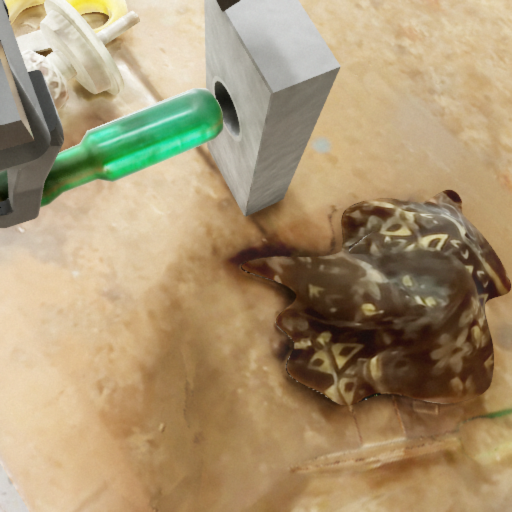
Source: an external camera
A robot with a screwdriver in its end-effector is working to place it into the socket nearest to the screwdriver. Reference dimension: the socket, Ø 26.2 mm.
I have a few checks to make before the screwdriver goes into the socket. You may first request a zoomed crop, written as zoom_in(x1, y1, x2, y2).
zoom_in(0, 20, 260, 280)
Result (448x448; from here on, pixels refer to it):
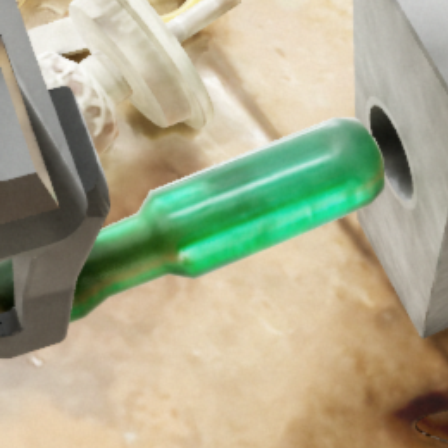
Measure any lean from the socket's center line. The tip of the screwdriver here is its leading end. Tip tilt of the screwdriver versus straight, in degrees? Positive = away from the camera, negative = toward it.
+2°
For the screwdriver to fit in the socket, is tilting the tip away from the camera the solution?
No
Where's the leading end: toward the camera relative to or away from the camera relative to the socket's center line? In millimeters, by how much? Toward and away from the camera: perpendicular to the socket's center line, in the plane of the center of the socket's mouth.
toward, 2 mm
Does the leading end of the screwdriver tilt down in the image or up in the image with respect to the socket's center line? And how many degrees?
up, 1 degree
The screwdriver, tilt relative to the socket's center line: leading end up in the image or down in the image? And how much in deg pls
up, 1 degree
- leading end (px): (376, 152)
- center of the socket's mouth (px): (390, 154)
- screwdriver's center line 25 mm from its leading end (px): (291, 186)
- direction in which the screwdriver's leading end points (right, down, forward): [0.86, -0.44, 0.24]
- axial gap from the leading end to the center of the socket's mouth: 4 mm
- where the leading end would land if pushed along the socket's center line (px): (390, 146)
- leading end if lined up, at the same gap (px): (377, 160)
